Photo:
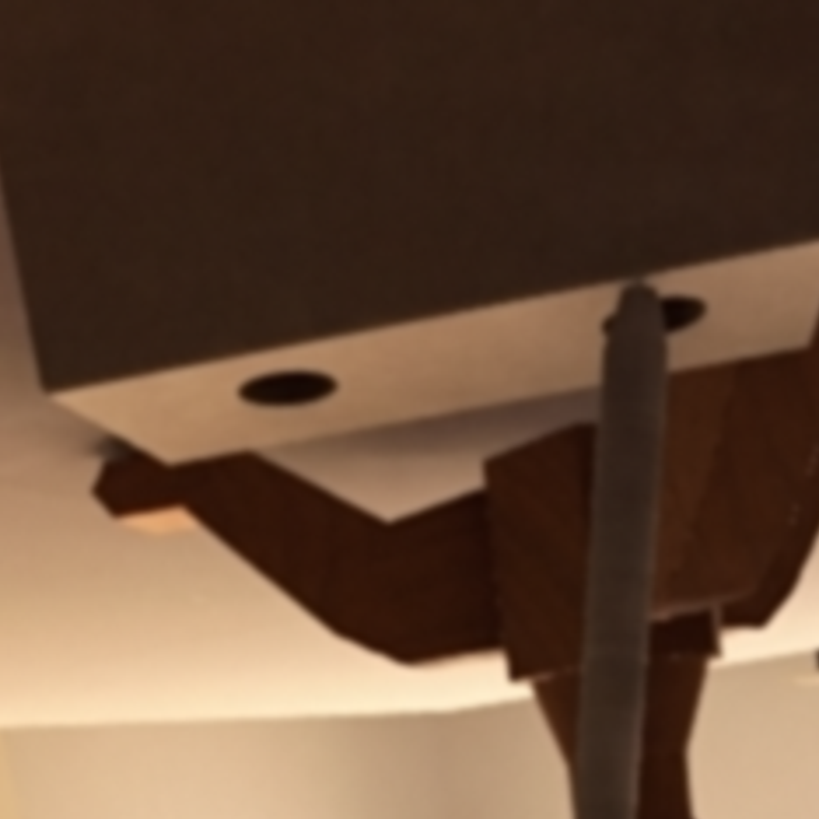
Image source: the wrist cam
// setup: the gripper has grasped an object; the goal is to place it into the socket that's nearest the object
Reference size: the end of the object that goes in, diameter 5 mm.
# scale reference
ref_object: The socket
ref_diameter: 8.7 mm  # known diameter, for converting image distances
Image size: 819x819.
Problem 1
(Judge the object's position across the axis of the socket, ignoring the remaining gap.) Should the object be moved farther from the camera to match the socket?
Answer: Yes
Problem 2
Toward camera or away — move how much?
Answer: 9.3 mm away from the camera.
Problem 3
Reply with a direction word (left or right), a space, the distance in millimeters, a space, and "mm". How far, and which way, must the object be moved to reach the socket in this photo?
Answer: right 0.9 mm
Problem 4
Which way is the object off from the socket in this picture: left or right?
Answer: left
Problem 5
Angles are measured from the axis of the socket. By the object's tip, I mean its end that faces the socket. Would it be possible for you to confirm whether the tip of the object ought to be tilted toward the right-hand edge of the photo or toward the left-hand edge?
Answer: It ought to be tilted toward the left-hand edge.
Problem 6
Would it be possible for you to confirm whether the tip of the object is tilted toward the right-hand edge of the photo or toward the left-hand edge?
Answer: It is tilted toward the right-hand edge.
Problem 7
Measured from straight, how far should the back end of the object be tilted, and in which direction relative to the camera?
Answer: 2.6°, away from the camera
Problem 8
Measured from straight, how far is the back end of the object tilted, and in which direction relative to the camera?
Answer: 2.6°, toward the camera
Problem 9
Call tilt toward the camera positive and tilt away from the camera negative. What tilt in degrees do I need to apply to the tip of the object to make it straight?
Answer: +2.6°
